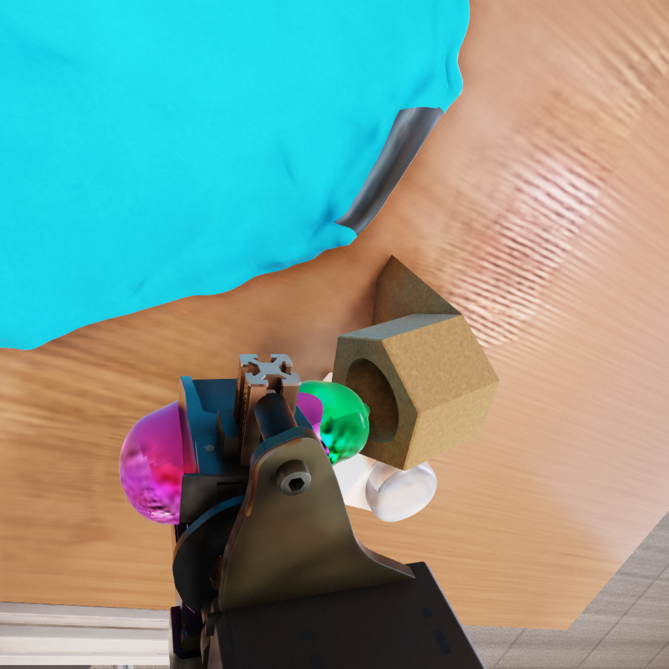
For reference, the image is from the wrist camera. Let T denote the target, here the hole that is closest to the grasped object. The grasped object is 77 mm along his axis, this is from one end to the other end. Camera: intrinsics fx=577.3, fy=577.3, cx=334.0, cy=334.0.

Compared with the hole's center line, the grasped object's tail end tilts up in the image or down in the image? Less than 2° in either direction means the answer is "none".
up

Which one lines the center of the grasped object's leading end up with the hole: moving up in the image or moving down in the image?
up

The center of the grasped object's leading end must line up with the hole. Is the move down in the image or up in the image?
up
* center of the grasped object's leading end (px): (367, 409)
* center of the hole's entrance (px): (369, 401)
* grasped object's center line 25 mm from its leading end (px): (299, 429)
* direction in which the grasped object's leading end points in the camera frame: [0.84, -0.17, 0.51]
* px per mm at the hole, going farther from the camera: 1.6
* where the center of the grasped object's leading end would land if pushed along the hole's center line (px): (372, 407)
